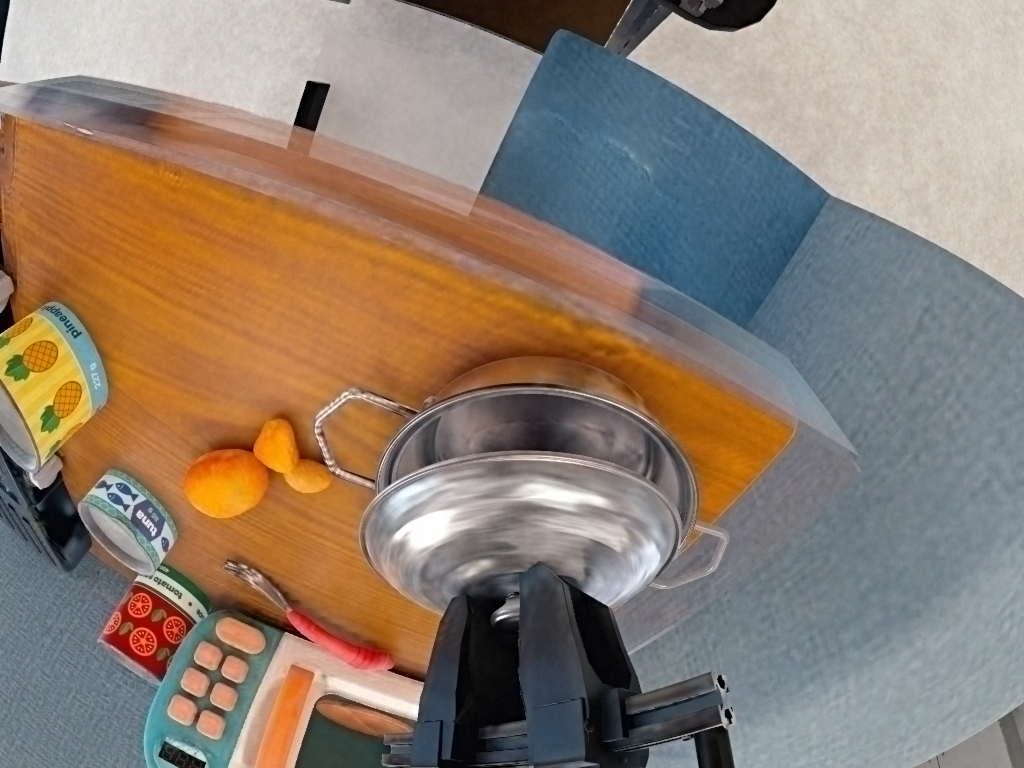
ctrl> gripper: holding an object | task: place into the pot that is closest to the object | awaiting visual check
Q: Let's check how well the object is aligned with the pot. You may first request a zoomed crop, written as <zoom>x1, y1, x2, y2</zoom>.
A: <zoom>260, 228, 800, 768</zoom>
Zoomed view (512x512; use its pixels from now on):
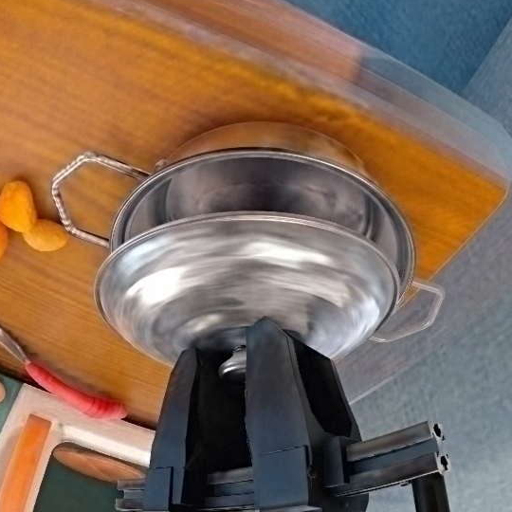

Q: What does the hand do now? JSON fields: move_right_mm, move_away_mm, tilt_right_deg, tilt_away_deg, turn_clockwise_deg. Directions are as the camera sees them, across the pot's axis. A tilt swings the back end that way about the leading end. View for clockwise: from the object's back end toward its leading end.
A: {"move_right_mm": 2.9, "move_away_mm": -4.3, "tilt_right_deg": -6, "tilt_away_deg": -6, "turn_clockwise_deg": 0}

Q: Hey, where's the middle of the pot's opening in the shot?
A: [260, 281]

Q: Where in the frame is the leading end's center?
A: [248, 308]

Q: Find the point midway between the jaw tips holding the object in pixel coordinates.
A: [245, 350]

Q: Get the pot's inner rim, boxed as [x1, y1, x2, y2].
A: [113, 154, 410, 357]

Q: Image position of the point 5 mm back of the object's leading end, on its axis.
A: [248, 322]

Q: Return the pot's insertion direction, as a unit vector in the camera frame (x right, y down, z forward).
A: [0.10, -0.53, 0.84]

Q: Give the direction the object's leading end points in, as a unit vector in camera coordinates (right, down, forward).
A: [0.00, -0.62, 0.78]

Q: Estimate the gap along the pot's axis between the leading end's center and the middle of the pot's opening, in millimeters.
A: 8 mm

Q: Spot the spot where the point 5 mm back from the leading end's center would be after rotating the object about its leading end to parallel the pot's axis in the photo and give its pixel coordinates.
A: [247, 321]

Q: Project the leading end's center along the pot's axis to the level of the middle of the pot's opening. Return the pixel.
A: [250, 289]

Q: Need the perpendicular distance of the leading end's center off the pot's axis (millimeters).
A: 5 mm
